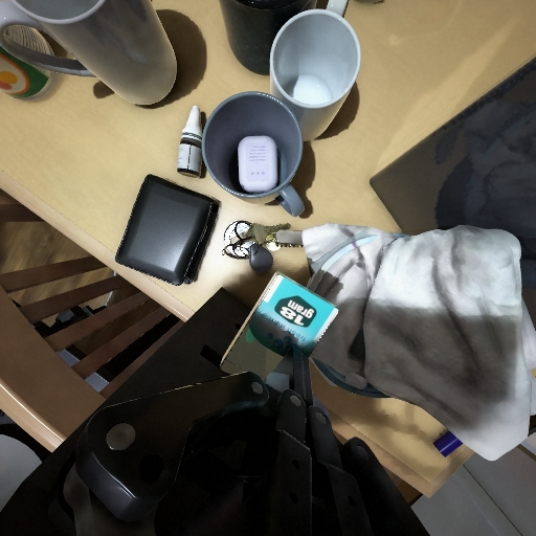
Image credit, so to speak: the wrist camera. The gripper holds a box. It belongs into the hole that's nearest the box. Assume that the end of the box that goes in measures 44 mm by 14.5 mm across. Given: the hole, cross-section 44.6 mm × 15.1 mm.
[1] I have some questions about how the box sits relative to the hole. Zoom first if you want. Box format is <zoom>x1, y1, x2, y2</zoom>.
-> <zoom>110, 230, 390, 510</zoom>
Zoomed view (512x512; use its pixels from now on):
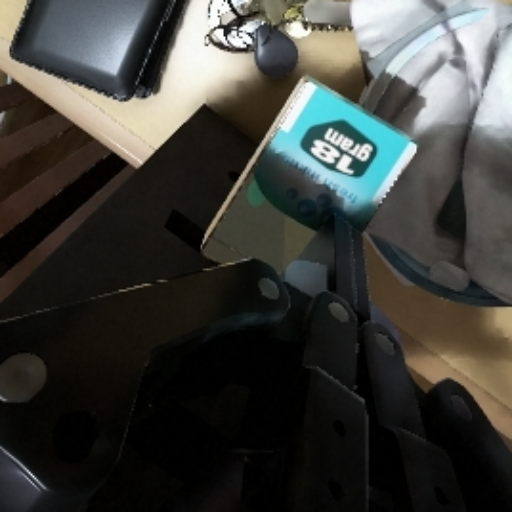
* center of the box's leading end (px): (254, 273)
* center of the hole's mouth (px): (215, 250)
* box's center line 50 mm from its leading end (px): (328, 153)
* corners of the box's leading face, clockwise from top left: (205, 233), (306, 290), (307, 315), (196, 253)
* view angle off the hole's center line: 61.0°
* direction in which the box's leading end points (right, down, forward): [-0.51, 0.85, 0.10]
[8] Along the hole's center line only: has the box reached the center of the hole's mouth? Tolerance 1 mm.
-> no
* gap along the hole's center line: 10.4 mm
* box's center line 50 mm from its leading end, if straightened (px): (343, 164)
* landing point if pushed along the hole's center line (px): (236, 294)
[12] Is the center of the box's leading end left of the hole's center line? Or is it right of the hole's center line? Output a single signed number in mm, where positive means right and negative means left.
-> 16.1
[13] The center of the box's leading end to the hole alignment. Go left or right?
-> left
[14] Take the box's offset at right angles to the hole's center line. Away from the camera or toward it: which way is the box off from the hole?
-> toward
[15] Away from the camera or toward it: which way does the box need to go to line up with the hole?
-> away
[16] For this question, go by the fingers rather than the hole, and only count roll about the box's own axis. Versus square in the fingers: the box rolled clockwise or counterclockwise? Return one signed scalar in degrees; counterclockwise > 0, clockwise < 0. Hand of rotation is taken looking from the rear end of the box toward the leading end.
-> -1.0
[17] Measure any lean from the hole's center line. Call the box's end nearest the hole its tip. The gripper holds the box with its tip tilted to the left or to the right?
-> The tip is tilted to the right.
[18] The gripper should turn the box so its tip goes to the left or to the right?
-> So the tip goes to the left.
